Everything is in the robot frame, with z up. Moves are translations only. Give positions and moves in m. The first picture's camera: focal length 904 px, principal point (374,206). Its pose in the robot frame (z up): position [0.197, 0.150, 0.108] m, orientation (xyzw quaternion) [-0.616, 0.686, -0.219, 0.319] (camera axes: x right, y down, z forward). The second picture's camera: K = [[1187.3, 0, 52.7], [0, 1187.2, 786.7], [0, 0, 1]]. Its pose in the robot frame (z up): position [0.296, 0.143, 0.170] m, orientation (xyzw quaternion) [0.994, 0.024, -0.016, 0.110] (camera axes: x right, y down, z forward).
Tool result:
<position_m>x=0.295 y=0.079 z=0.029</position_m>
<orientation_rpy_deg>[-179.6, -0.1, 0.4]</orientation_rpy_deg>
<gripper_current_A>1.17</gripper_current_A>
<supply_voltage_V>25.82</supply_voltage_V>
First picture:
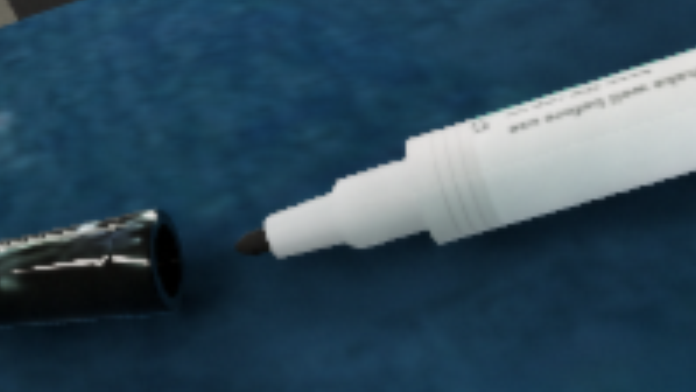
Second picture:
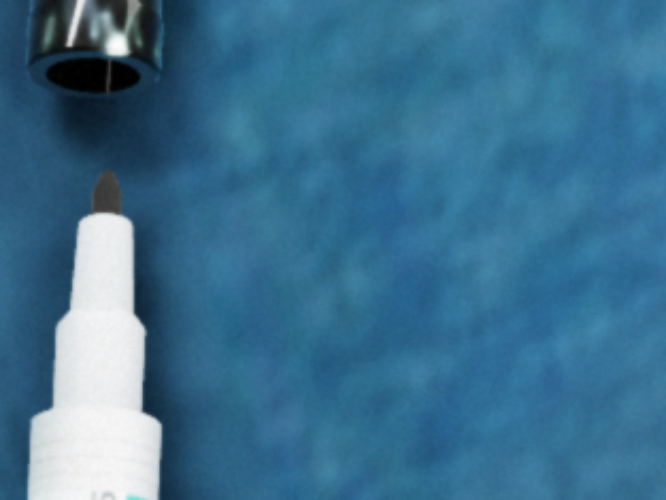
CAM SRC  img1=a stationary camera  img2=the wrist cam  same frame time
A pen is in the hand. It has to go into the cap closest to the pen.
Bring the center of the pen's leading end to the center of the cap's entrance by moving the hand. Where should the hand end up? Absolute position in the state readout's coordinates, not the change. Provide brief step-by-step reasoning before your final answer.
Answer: Now at x=0.295 y=0.079 z=0.029
Move by x=-0.002 y=0.010 z=0.002
x: 0.295 - 0.002 = 0.293
y: 0.079 + 0.010 = 0.089
z: 0.029 + 0.002 = 0.031
Final answer: x=0.293 y=0.089 z=0.031
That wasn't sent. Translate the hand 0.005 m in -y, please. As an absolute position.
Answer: x=0.295 y=0.074 z=0.029
